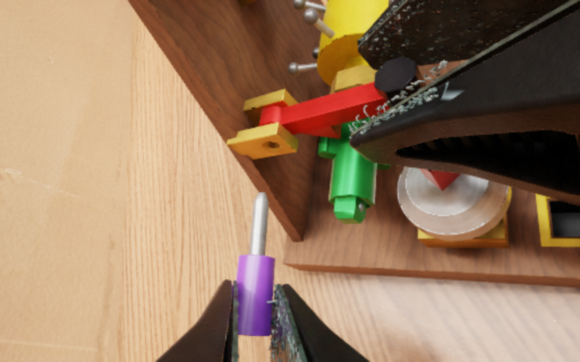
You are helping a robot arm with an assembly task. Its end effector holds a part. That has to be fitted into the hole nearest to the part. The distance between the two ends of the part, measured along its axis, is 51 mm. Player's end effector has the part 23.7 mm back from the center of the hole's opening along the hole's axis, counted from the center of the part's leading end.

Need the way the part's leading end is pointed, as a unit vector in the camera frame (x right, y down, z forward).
[0.05, -0.93, 0.36]

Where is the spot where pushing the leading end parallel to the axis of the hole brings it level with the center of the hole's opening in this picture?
(272, 140)

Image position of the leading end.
(262, 193)

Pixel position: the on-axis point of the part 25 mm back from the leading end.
(256, 257)

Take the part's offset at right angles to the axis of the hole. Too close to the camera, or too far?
Too close.

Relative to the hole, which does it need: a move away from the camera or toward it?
away

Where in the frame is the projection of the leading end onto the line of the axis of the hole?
(262, 197)
